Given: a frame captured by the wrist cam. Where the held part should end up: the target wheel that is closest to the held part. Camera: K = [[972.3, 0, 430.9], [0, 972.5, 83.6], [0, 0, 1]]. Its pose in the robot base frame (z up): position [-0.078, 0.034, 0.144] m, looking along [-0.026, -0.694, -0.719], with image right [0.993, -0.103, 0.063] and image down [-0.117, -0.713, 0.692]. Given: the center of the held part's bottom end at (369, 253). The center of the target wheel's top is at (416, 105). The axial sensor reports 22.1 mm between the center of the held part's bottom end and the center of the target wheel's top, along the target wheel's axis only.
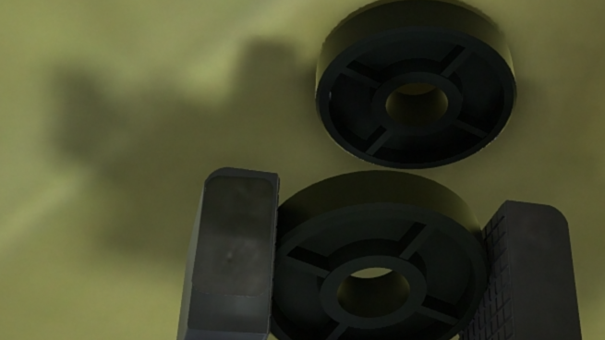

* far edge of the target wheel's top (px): (418, 172)
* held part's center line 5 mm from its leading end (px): (372, 285)
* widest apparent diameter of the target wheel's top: 202 px
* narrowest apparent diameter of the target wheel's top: 142 px
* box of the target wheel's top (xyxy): [316, 28, 516, 171]
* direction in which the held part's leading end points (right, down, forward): [-0.12, -0.59, 0.80]
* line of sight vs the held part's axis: 46.2°
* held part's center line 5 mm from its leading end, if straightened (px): (370, 289)
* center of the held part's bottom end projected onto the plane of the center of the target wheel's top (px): (366, 118)
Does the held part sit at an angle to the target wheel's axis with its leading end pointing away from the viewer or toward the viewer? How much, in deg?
7.4° away
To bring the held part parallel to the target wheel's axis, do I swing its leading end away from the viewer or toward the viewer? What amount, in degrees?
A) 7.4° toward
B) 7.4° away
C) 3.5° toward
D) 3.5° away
A
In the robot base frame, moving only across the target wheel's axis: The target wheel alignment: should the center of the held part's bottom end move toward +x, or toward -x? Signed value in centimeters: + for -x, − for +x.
-0.7
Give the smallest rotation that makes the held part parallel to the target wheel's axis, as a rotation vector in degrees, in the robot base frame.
[7, -4, 0]
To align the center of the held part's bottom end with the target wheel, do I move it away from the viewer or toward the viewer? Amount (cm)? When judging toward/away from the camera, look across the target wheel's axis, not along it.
0.2 cm toward
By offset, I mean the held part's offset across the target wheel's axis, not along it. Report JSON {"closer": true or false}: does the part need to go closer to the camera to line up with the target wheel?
{"closer": true}
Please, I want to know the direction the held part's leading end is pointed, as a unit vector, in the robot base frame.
[-0.08, -0.12, -0.99]
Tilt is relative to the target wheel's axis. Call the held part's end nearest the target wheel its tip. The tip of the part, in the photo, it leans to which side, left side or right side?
left
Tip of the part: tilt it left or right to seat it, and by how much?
Right by 3.7°
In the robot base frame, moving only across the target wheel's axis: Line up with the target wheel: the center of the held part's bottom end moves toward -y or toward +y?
+y
